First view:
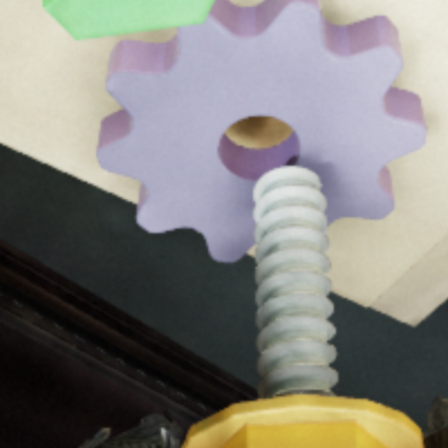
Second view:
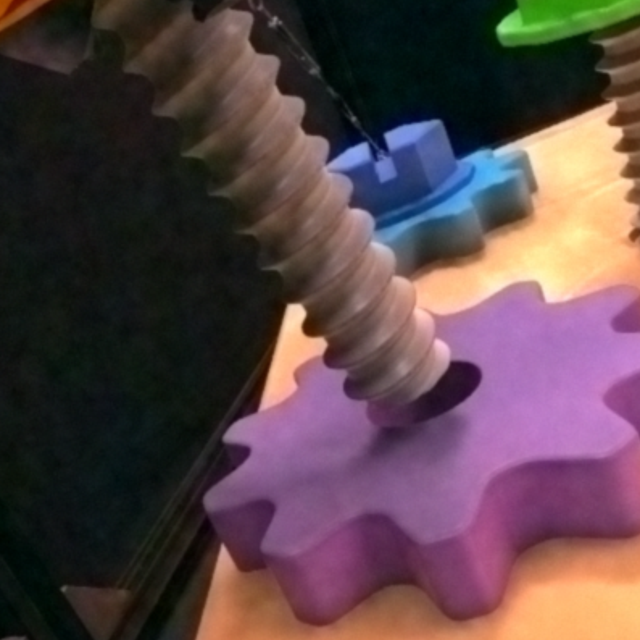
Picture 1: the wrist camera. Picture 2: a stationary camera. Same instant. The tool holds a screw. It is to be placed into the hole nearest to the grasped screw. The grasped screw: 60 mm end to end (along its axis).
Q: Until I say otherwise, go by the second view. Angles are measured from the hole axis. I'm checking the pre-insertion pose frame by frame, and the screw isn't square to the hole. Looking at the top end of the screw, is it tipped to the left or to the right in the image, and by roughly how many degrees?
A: To the left, about 9°

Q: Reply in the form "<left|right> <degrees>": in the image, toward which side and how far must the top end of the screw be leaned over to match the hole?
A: right 9

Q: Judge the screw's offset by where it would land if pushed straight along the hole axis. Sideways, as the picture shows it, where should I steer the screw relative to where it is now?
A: Further right

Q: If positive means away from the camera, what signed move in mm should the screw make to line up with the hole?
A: +5.6 mm

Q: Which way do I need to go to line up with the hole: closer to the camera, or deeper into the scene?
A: Deeper into the scene.

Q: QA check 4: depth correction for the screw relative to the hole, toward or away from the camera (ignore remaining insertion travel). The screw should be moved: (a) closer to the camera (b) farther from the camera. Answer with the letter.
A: b

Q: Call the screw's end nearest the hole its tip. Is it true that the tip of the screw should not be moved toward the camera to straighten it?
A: No

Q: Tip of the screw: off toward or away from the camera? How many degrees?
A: Away, 5°

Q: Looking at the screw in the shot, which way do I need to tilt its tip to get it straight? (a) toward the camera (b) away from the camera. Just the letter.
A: a
